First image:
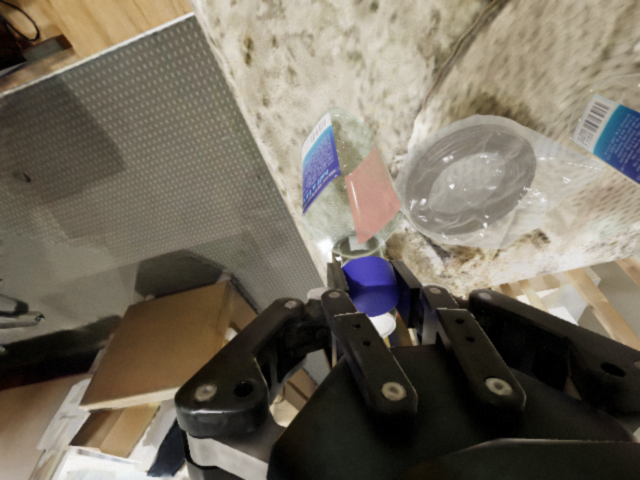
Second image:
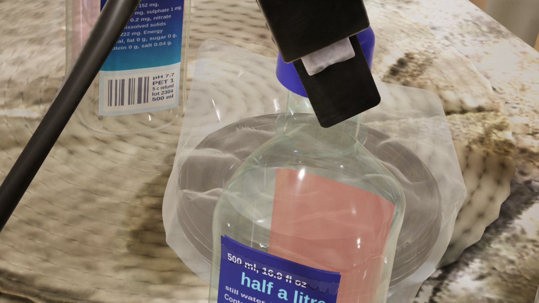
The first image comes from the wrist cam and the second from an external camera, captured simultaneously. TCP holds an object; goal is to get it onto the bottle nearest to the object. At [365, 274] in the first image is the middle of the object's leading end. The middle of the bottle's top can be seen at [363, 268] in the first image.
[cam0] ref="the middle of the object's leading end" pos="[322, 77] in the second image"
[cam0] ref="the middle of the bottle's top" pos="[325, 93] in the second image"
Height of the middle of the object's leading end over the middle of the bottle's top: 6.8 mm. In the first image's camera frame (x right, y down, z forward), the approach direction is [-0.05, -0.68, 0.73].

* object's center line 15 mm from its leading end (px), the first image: [370, 296]
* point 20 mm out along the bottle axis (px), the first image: [369, 296]
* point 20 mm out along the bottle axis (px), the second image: [332, 42]
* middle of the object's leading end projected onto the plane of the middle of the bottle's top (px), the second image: [320, 94]
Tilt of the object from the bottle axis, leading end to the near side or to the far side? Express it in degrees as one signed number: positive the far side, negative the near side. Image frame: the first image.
-1
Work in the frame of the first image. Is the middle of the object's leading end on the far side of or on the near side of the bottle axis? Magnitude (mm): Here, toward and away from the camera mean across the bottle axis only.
2.1 mm to the near side
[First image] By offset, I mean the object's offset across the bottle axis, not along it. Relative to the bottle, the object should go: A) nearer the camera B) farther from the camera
B
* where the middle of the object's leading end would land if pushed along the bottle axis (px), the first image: [363, 265]
